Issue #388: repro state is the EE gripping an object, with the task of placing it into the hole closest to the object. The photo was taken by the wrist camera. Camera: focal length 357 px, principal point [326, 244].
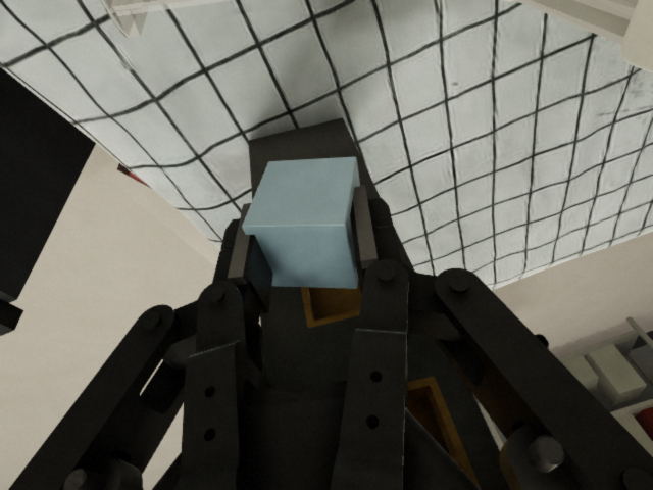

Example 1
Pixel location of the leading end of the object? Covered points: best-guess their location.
[320, 252]
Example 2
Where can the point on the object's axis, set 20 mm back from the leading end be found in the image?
[310, 219]
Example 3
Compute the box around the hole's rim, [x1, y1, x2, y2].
[301, 240, 396, 320]
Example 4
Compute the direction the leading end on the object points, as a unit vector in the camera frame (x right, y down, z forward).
[0.17, 0.65, 0.74]
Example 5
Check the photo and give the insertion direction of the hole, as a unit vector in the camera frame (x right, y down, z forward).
[0.14, 0.67, 0.73]
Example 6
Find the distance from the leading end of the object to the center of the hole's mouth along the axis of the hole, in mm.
23.5
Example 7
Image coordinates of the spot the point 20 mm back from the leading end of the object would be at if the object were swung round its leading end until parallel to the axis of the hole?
[312, 218]
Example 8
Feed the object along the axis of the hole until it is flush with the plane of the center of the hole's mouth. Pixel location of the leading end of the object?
[328, 285]
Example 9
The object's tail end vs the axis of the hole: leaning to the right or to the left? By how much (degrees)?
2° left
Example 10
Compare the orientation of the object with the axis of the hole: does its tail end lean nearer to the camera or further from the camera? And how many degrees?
1° nearer
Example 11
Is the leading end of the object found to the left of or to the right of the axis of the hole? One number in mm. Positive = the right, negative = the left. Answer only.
-8.8
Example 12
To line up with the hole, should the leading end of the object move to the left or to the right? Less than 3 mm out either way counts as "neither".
Right
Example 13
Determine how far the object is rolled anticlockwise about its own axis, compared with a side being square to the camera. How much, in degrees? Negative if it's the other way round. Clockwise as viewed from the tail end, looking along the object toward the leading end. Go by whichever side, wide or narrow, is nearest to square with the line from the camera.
-22
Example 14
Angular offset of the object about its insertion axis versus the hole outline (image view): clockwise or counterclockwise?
clockwise
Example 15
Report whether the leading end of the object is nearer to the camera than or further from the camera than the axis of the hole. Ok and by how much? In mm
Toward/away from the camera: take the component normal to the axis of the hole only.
2.7 mm nearer
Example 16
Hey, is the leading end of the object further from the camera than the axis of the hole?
No
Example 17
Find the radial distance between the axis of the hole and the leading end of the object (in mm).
9.2
